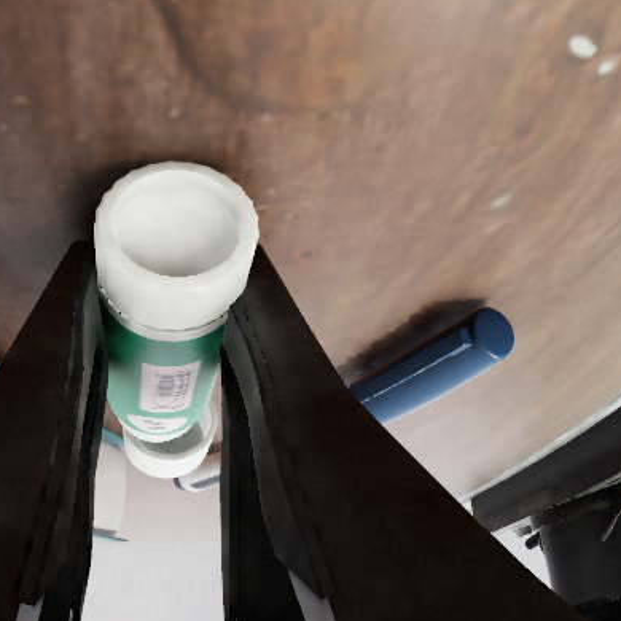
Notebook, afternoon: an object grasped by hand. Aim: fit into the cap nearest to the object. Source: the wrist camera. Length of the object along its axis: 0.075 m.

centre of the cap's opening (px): (170, 418)
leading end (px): (156, 410)
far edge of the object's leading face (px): (160, 378)
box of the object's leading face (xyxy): [119, 378, 193, 443]
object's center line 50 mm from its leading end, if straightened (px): (165, 312)
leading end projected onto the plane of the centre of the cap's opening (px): (155, 416)
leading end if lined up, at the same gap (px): (171, 412)
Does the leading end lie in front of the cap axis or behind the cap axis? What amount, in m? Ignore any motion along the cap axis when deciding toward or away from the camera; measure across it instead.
0.000 m
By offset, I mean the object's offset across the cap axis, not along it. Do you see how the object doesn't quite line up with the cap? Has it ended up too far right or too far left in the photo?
It's ended up too far left.
